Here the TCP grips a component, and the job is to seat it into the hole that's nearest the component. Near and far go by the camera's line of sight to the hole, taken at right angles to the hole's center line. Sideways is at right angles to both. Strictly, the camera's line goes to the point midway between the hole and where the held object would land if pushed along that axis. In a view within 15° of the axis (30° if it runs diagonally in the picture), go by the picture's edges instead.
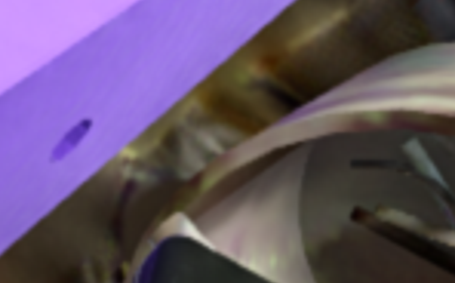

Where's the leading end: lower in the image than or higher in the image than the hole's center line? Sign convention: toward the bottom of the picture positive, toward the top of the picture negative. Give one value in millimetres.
0.3
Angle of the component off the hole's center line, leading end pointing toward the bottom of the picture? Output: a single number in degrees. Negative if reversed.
-6.8
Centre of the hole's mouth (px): (71, 140)
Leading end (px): (165, 226)
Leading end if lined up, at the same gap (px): (165, 224)
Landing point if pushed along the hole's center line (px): (72, 144)
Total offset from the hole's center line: 1.8 mm
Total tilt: 8.6°
